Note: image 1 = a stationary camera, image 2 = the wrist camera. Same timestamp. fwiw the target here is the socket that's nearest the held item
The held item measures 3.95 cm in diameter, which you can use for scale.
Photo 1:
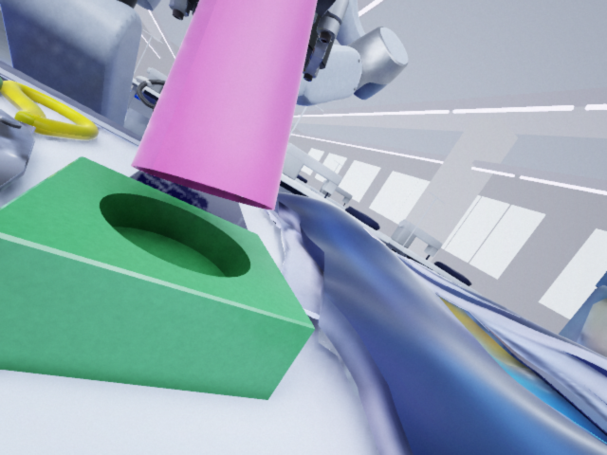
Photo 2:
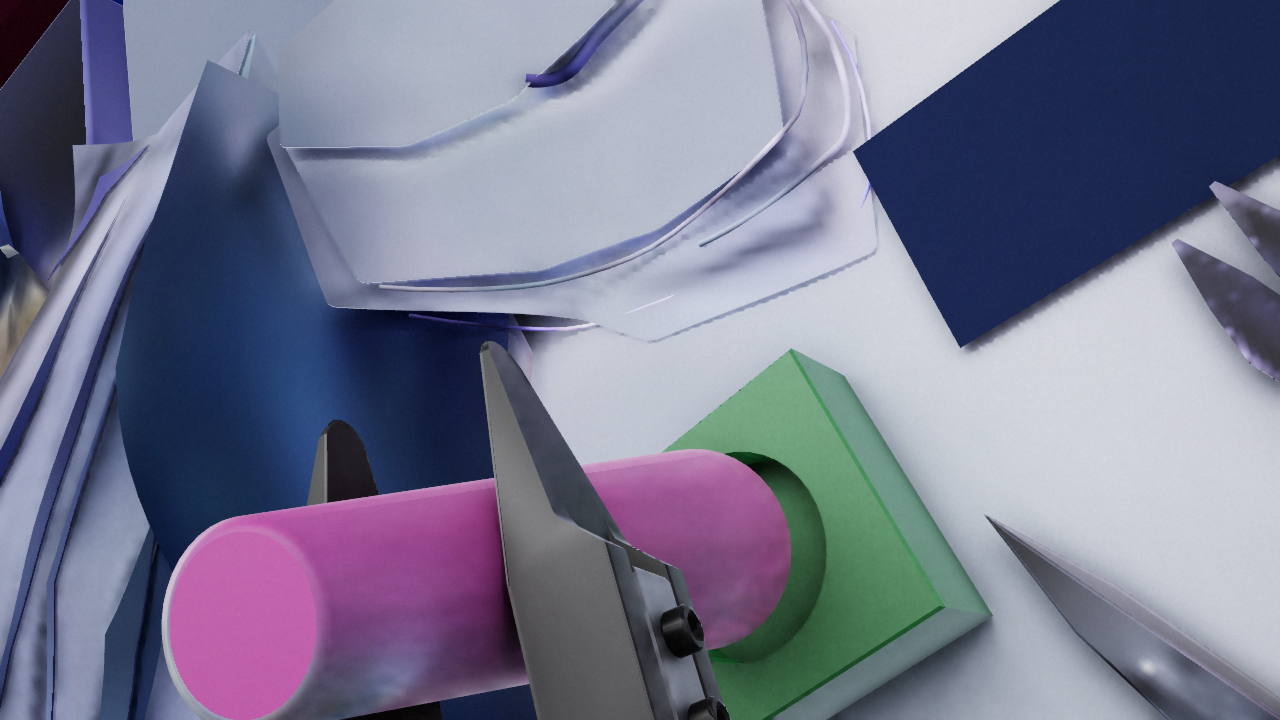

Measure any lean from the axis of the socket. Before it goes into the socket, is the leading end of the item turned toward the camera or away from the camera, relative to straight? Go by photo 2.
away
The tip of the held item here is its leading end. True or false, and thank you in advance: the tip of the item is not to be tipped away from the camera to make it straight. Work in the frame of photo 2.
True
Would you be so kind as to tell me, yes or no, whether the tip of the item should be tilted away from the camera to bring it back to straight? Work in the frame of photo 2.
No
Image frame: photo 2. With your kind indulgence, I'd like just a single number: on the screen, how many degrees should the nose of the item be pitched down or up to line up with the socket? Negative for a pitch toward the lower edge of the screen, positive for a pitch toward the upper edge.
-6°
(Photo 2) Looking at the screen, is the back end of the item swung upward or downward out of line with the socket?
downward
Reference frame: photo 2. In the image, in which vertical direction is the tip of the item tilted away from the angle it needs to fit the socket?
Up
